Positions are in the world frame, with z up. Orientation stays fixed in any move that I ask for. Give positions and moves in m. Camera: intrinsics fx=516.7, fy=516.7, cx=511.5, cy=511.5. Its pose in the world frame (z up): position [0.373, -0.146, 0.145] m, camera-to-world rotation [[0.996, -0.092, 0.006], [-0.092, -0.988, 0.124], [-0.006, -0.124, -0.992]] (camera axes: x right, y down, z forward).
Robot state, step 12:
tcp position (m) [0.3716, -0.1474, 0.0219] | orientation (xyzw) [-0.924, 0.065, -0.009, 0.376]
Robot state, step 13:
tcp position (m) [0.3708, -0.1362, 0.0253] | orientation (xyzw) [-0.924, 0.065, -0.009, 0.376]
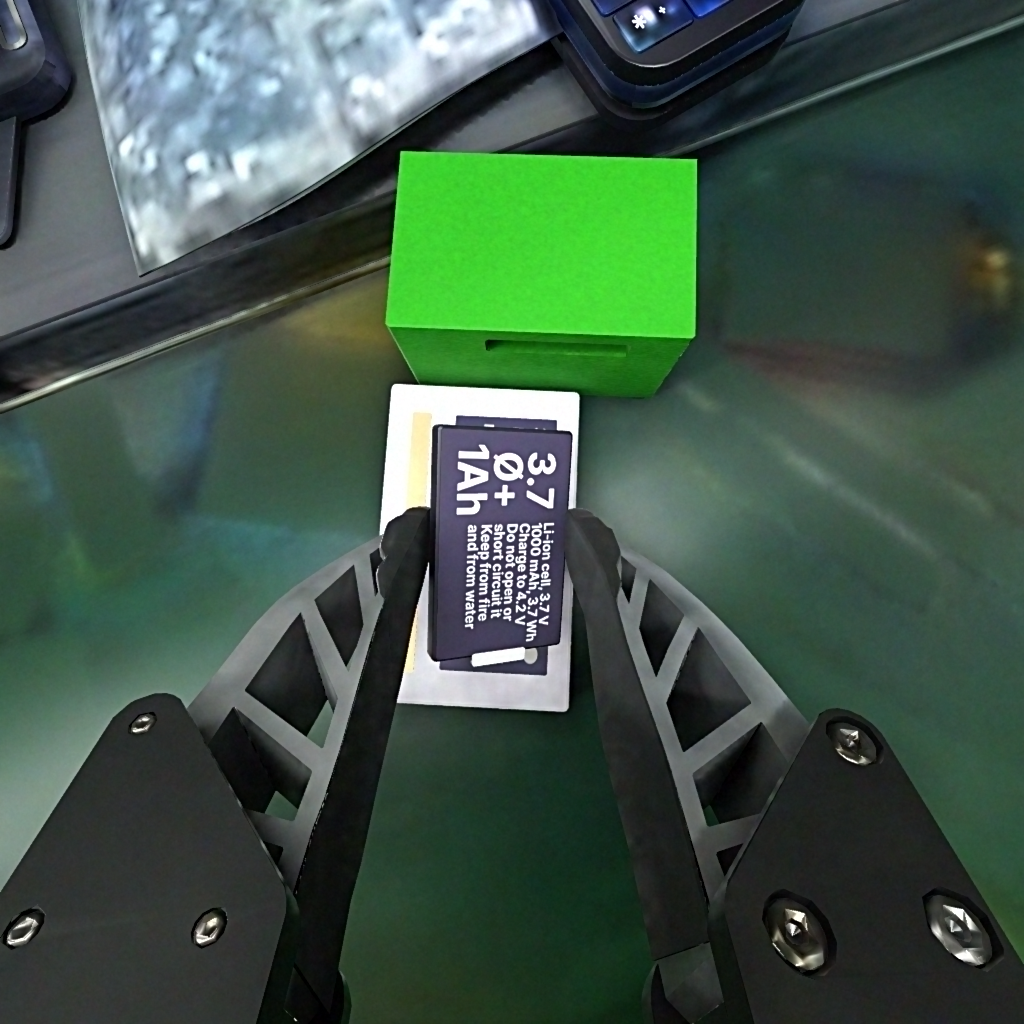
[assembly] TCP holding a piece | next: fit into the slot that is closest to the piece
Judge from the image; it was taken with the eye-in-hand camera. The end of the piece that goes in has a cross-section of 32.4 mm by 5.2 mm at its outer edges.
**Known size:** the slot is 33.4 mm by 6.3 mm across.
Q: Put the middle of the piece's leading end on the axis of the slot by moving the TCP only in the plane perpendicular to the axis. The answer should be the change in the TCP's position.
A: [0.0106, -0.0016, -0.0036]
